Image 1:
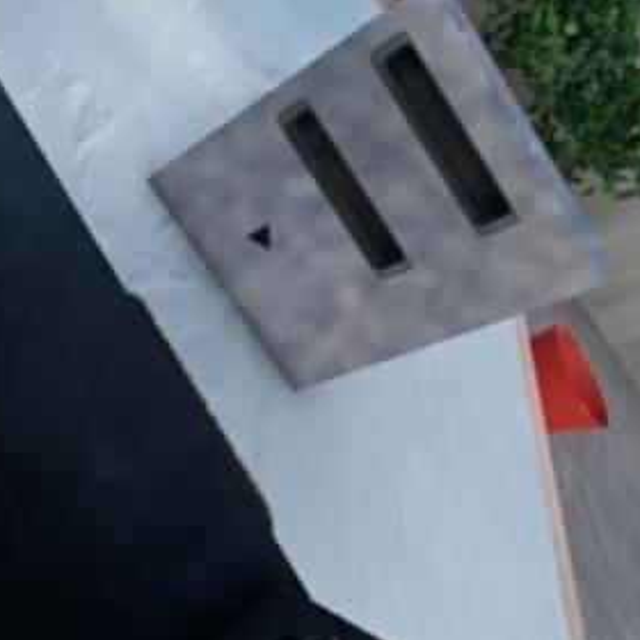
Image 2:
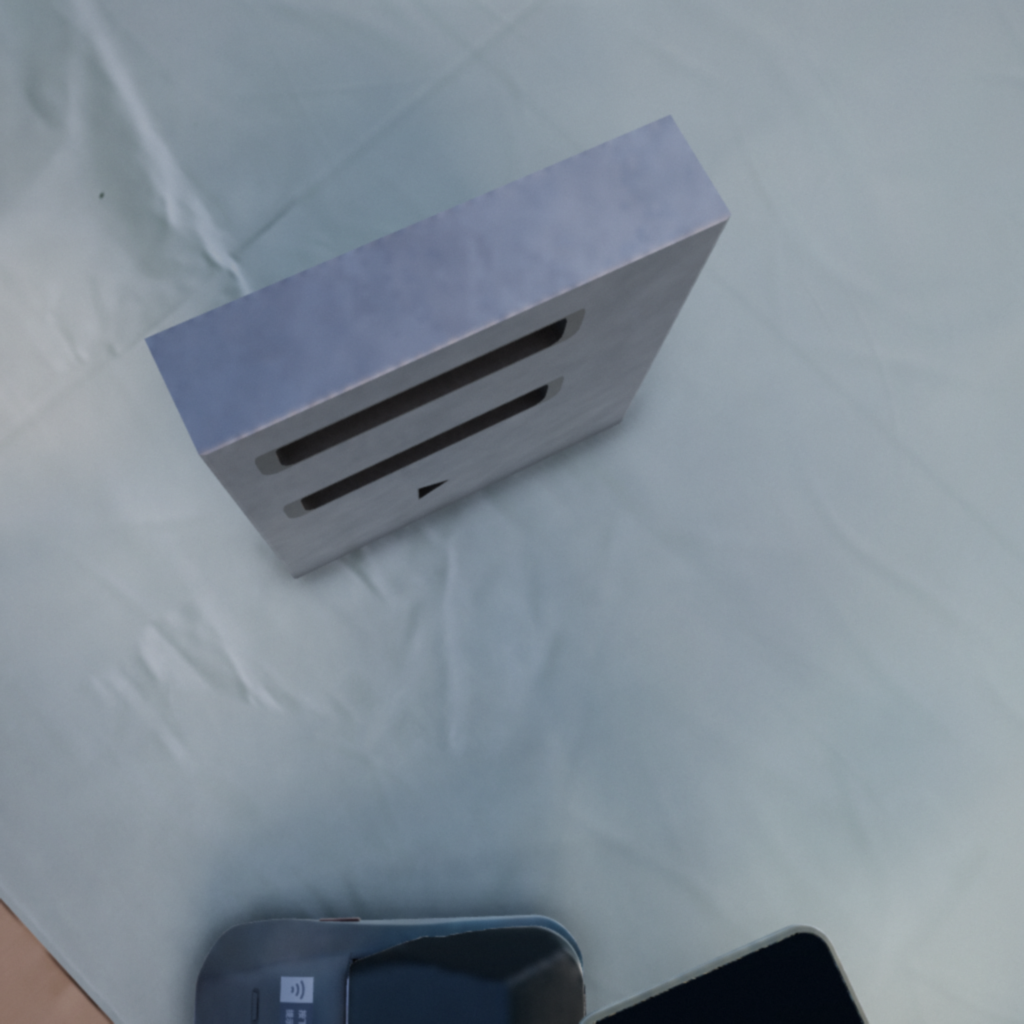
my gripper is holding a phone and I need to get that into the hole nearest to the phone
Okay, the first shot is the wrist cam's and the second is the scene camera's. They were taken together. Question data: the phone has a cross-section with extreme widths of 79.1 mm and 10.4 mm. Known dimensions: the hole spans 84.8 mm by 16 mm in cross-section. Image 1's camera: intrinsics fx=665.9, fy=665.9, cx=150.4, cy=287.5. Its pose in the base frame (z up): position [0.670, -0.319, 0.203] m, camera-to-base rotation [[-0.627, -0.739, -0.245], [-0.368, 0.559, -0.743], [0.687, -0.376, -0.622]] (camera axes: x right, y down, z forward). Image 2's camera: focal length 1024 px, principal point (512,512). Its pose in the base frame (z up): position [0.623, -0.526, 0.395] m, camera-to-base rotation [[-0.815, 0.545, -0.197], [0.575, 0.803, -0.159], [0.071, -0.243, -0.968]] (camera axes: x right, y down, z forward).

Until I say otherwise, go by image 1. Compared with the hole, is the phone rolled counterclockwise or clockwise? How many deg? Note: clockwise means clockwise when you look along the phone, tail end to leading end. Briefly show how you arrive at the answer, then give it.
Across its leading end, its midline runs from (127,296) to (262,516)
Matched to the hole, that would run from (126,296) to (263,515)
So it's rolled about 0°
Answer: 0°
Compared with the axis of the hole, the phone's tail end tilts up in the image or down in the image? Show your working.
Leading end at (195,407)
10 mm back along its center line: (182,424)
If it were straight, that would be at (180,430)
The difference has a component of 5.4 px up in the image
At about 2.92 px/mm, that's 5.4 / 2.92 = 1.8 mm
Its tail end leans asin(1.8 / 10) = 10° that way, so its leading end points down in the image
Answer: Up
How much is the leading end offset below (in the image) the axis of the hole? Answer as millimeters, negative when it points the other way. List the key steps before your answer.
Leading end at (195,407), hole at (343,192)
Gap along the axis ≈ 170.6 mm
Pushed straight in, it lands at (340,191)
Its miss has a component of 0.5 px up in the image
Scale that way ≈ 2.02 px/mm
Offset = 0.5 / 2.02 = 0.2 mm
Answer: -0.2
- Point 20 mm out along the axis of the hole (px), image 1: (333,208)
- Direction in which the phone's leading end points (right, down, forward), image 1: [0.40, -0.30, 0.87]
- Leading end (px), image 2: (691,968)
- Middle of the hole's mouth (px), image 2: (427,448)
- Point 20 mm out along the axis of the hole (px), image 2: (456,503)
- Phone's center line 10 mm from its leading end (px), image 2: (706,1004)
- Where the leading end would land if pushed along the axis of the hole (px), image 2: (423,450)
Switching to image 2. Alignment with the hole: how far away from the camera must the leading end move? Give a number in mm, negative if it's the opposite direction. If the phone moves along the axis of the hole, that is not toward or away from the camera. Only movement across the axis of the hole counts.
-0.9
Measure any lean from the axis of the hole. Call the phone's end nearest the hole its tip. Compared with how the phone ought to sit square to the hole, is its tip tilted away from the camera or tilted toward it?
Away from the camera
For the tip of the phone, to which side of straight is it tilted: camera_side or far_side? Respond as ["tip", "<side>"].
["tip", "far_side"]
